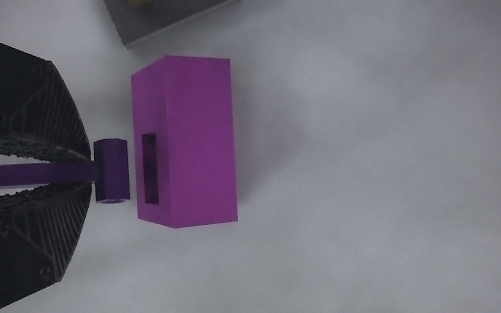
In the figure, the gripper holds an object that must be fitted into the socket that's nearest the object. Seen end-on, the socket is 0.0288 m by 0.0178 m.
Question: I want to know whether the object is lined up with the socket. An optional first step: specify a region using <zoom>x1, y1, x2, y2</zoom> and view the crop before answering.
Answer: <zoom>0, 0, 260, 260</zoom>
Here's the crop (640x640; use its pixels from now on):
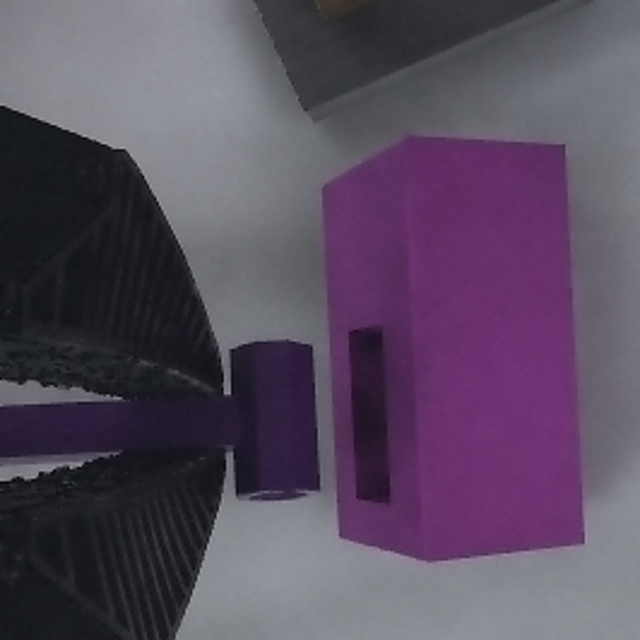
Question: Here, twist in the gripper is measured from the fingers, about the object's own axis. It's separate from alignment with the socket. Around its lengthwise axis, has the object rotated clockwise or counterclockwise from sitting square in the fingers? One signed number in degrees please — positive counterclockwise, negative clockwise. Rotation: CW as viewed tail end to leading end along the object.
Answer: 11
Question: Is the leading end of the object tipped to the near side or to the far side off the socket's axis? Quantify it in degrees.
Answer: near side, 14 degrees
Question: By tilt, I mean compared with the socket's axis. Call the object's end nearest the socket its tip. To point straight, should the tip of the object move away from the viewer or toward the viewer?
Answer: away
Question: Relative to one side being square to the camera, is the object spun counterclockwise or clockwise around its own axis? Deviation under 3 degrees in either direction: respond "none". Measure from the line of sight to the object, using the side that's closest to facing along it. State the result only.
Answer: counterclockwise
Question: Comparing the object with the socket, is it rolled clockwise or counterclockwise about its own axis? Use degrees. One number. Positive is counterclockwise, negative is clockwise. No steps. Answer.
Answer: 11
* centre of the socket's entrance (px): (368, 414)
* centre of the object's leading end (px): (316, 420)
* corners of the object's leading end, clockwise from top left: (313, 342), (320, 489), (319, 496), (312, 354)
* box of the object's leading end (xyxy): [312, 342, 320, 496]
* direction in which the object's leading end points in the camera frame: [0.96, -0.04, 0.26]
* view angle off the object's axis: 88 degrees
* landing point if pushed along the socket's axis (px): (366, 417)
